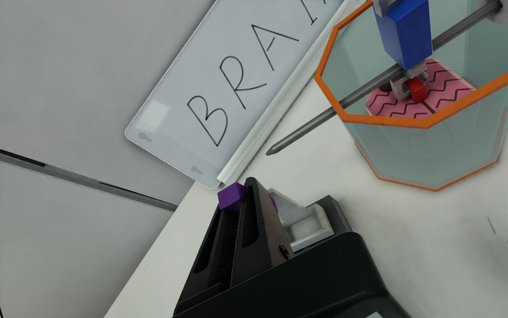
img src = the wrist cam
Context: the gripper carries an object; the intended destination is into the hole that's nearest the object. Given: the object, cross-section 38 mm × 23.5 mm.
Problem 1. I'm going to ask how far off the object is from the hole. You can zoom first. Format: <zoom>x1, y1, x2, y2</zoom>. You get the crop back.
<zoom>200, 130, 380, 310</zoom>
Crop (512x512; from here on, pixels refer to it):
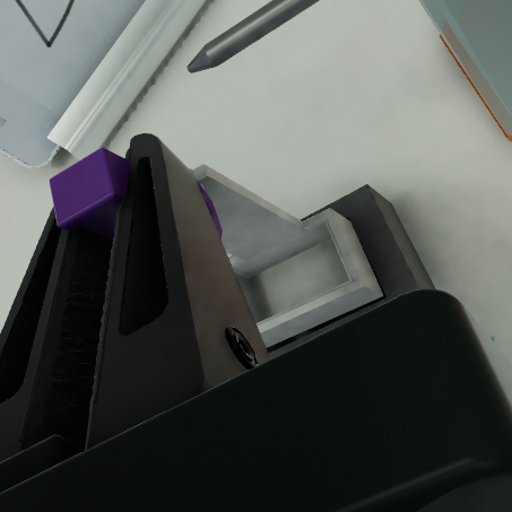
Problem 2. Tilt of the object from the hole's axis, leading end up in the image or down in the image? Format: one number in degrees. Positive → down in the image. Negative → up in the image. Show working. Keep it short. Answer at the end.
Leading end at (308, 284)
50 mm back along its center line: (225, 249)
If it were straight, that would be at (223, 247)
The difference has a component of 0.5 px down in the image
At about 4.24 px/mm, that's 0.5 / 4.24 = 0.1 mm
Its rear end leans asin(0.1 / 50) = 0° that way
So: 0
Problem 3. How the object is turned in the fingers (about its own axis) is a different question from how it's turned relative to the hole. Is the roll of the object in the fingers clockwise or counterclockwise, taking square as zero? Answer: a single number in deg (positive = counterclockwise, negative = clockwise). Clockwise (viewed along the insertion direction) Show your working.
Across its leading end, its midline runs from (293, 248) to (323, 323)
Square in the fingers, that would run from (292, 249) to (324, 322)
So it's rolled about 2° clockwise
So: -2
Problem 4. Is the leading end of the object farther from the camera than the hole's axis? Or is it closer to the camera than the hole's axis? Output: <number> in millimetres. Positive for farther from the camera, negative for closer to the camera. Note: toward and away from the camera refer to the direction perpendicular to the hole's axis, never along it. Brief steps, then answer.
Leading end at (308, 284), hole at (305, 285)
Gap along the axis ≈ 2.8 mm
Pushed straight in, it lands at (311, 286)
Its miss has a component of 6.1 px closer to the camera
Scale that way ≈ 3.23 px/mm
Offset = 6.1 / 3.23 = 1.9 mm
So: -1.9
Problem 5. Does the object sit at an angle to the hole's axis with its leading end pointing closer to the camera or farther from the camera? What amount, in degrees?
Farther, 1 degree
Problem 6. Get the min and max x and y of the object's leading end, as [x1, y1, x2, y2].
[240, 220, 384, 348]
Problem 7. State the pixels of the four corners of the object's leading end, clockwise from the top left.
(240, 274), (350, 220), (384, 295), (265, 348)
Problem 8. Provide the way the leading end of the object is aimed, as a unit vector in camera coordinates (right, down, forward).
[0.55, 0.37, 0.75]
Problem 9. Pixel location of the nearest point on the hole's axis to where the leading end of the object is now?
(301, 283)
